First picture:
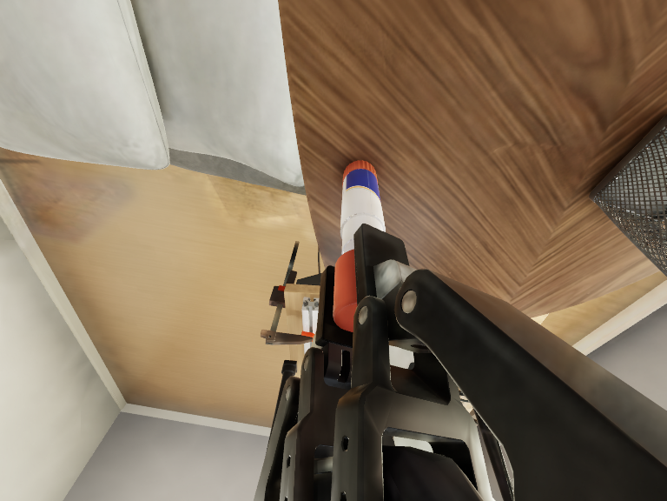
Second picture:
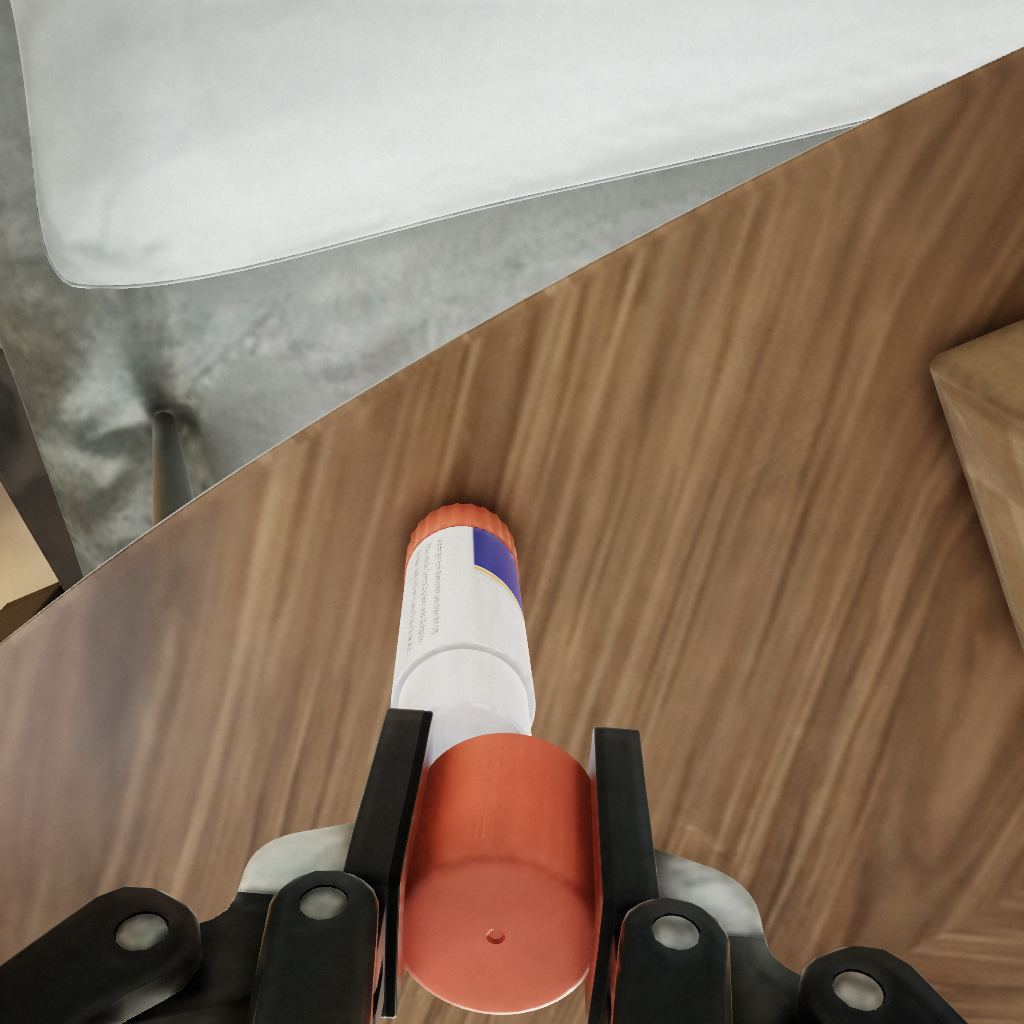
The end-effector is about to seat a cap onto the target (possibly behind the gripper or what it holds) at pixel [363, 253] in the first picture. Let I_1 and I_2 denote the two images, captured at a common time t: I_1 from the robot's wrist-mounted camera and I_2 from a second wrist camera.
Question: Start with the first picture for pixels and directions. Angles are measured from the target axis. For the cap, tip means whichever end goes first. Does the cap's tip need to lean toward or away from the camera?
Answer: It needs to lean away from the camera.

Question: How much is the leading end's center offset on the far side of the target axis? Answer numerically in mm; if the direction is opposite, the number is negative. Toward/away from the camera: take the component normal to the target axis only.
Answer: -7
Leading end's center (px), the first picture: (364, 267)
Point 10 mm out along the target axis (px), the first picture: (364, 266)
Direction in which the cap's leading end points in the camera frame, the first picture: [0.05, -0.71, 0.70]
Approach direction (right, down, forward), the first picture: [0.05, -0.63, 0.78]
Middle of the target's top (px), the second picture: (463, 764)
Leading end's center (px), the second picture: (507, 810)
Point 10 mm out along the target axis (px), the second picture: (464, 799)
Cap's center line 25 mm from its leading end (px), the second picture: (495, 932)
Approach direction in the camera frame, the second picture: [-0.05, -0.32, 0.95]
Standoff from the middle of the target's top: 19 mm
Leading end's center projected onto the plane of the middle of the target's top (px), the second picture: (502, 743)
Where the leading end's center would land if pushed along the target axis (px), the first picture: (363, 242)
